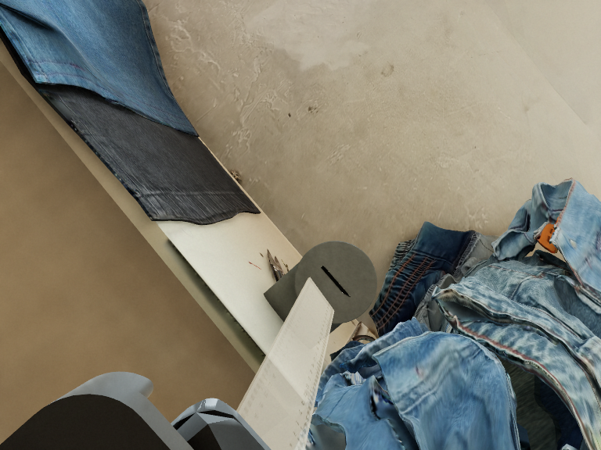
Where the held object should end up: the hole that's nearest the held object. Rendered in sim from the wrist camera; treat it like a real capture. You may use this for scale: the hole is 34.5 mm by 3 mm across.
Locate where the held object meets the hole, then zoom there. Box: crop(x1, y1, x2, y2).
crop(260, 240, 360, 340)
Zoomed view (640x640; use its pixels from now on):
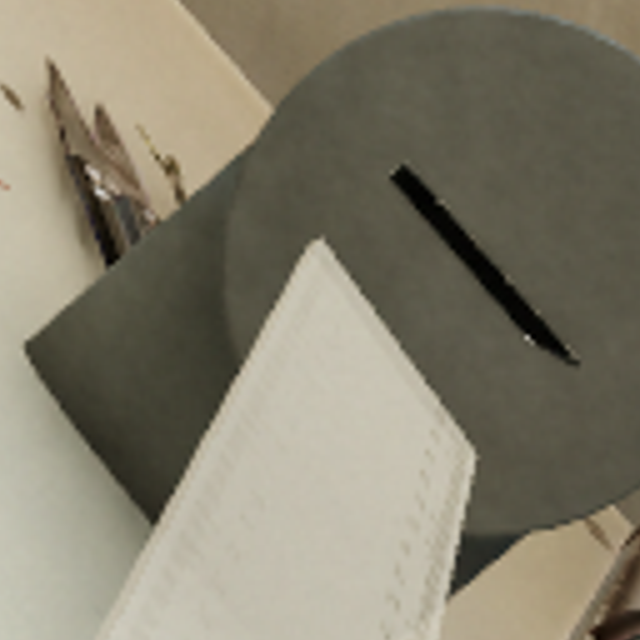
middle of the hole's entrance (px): (484, 270)
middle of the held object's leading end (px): (392, 350)
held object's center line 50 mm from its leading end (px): (358, 445)
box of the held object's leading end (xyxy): [311, 243, 476, 453]
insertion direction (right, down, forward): [0.04, 0.08, 1.00]
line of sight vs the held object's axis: 13°
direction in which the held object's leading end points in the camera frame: [0.11, -0.09, 0.99]
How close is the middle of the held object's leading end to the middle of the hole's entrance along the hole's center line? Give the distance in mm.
Unclear when looking along the axis: about 1 to 48 mm. A side view would settle it.
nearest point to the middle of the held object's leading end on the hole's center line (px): (487, 272)
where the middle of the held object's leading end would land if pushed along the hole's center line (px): (392, 344)
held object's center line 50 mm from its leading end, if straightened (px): (391, 370)
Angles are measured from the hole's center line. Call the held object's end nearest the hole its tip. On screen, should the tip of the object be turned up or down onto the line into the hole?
down
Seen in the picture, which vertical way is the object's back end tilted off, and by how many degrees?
Down, 10°
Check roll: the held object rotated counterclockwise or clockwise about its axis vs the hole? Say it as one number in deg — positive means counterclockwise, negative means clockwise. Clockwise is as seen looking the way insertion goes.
-5
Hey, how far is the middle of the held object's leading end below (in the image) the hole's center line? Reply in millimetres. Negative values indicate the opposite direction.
9.7
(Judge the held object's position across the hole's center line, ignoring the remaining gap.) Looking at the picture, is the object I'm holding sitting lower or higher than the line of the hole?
lower
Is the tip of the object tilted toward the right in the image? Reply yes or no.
yes
